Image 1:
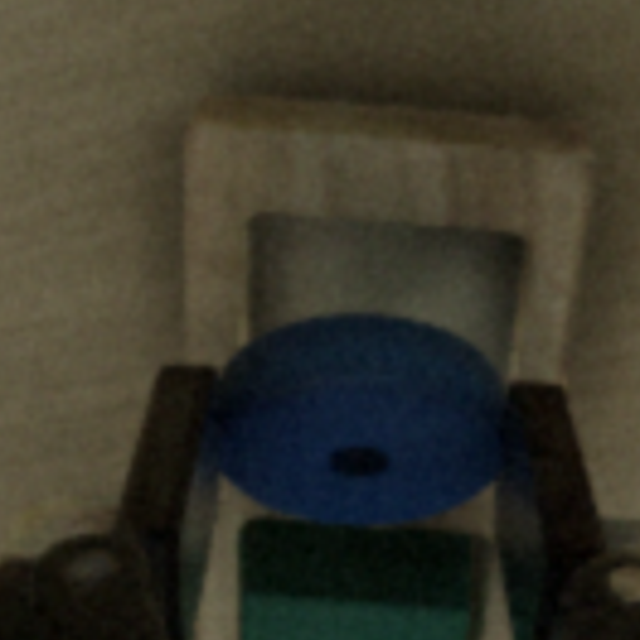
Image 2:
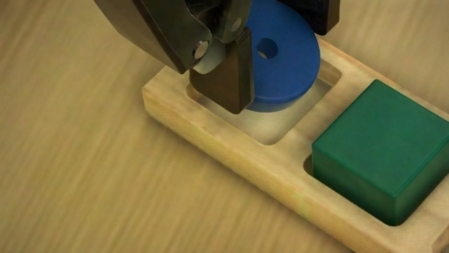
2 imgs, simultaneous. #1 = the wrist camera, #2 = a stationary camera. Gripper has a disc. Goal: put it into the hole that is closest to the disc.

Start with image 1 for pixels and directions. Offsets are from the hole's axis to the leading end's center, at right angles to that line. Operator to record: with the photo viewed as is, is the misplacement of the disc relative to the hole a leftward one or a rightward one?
Leftward
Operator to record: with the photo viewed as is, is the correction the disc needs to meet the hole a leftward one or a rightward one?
Rightward
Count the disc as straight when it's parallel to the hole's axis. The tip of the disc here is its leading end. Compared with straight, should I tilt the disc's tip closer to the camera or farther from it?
Farther from the camera.
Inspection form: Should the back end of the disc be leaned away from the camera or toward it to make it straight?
The back end should be leaned 24.8° toward the camera.
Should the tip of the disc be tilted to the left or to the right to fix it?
The tip should be tilted to the right.
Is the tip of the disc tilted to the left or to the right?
The tip is tilted to the left.
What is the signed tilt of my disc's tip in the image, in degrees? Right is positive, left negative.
-5.2°
